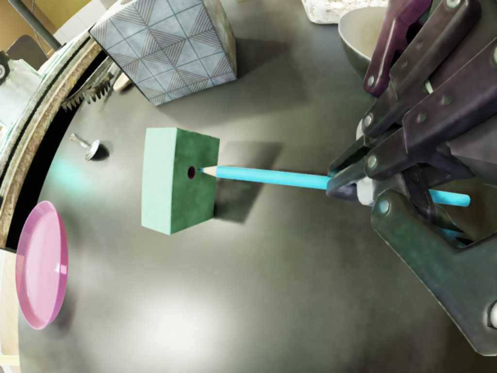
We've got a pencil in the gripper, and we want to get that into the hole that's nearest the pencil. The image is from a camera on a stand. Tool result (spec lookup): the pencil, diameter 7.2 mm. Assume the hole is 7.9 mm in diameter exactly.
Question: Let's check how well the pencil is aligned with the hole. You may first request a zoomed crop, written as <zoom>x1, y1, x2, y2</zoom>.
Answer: <zoom>150, 120, 250, 220</zoom>
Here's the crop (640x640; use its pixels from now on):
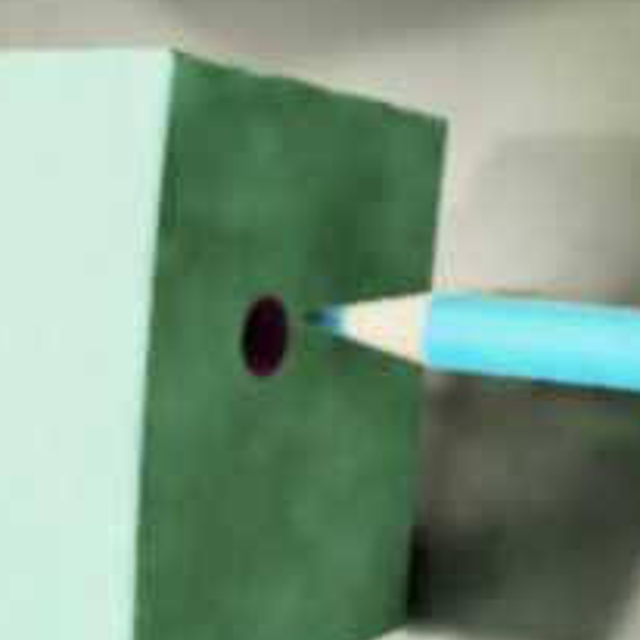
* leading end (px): x=305, y=316
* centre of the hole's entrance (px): x=265, y=336
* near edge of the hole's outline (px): x=242, y=334
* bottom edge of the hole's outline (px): x=260, y=375
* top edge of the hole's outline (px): x=270, y=297
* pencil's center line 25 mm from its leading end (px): x=540, y=339
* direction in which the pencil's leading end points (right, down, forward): [-0.96, -0.11, 0.27]
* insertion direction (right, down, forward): [-0.93, -0.13, 0.34]
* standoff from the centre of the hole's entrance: 4.1 mm
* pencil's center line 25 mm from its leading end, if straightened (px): x=532, y=344
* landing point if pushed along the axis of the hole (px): x=271, y=312
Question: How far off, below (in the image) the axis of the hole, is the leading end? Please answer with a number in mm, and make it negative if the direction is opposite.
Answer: -2.4
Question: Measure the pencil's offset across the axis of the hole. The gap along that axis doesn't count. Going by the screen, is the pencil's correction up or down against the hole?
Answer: The correction is down on the screen.
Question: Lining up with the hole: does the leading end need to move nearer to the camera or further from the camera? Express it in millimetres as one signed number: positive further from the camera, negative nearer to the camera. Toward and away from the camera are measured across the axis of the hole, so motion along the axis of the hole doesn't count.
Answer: -0.5
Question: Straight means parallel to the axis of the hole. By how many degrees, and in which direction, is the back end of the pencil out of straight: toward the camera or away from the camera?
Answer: 4°, away from the camera
